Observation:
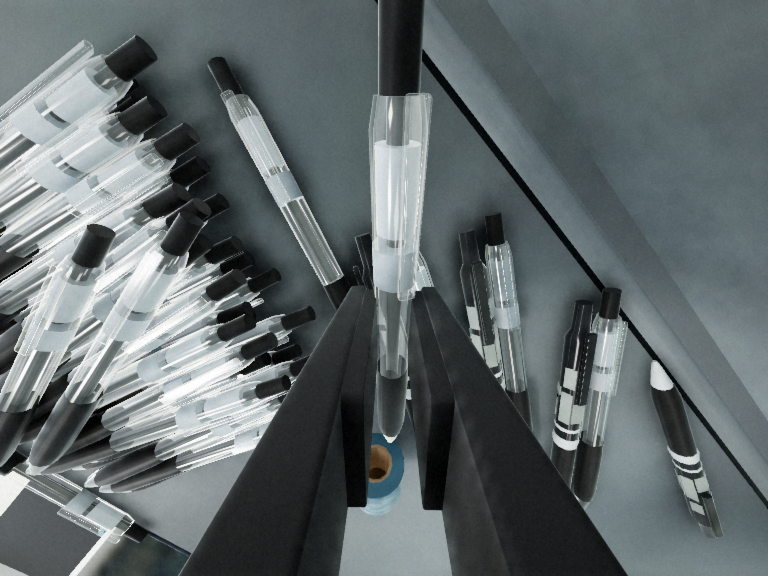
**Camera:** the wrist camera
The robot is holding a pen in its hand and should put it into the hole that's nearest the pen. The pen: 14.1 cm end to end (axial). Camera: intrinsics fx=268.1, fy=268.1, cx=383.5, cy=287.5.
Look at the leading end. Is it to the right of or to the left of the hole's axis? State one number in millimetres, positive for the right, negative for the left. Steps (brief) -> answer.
Leading end at x=390, y=440, hole at x=375, y=462
Gap along the axis ≈ 1.8 mm
Pushed straight in, it lands at x=390, y=441
Its miss has a component of 15.0 px to the right
Scale that way ≈ 2.21 px/mm
Offset = 15.0 / 2.21 = 6.8 mm
=> +6.8

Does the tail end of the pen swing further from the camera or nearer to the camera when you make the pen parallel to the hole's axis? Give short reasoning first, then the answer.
Leading end at x=390, y=440
50 mm back along its center line: x=391, y=377
If it were straight, that would be at x=392, y=382
The difference has a component of 5.1 px further from the camera
At about 2.67 px/mm, that's 5.1 / 2.67 = 1.9 mm
Its tail end leans asin(1.9 / 50) = 2° that way, so its leading end points nearer to the camera
=> nearer

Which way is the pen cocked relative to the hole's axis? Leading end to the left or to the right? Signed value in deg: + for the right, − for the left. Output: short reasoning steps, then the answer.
Leading end at x=390, y=440
50 mm back along its center line: x=391, y=377
If it were straight, that would be at x=392, y=382
The difference has a component of 0.0 px to the left
At about 2.93 px/mm, that's 0.0 / 2.93 = 0.0 mm
Its tail end leans asin(0.0 / 50) = 0° that way
=> 0

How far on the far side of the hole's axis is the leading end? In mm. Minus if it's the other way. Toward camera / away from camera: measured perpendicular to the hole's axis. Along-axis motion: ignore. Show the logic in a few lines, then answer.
Leading end at x=390, y=440, hole at x=375, y=462
Gap along the axis ≈ 1.8 mm
Pushed straight in, it lands at x=390, y=441
Its miss has a component of 20.6 px further from the camera
Scale that way ≈ 2.47 px/mm
Offset = 20.6 / 2.47 = 8.3 mm
=> +8.3

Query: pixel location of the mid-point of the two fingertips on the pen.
x=392, y=325

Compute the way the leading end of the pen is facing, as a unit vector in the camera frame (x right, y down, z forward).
[0.00, 0.78, 0.62]
